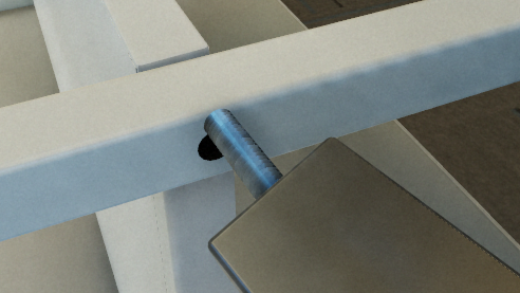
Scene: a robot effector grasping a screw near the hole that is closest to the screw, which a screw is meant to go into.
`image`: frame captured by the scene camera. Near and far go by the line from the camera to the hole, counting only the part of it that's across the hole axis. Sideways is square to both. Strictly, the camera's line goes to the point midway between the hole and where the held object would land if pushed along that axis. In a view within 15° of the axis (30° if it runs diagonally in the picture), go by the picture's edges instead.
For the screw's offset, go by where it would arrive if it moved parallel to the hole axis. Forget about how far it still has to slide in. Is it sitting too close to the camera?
Yes
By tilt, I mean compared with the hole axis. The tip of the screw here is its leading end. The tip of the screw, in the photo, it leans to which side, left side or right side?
left
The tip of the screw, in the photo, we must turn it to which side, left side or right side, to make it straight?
right
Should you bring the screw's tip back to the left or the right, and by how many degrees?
The right, 4°
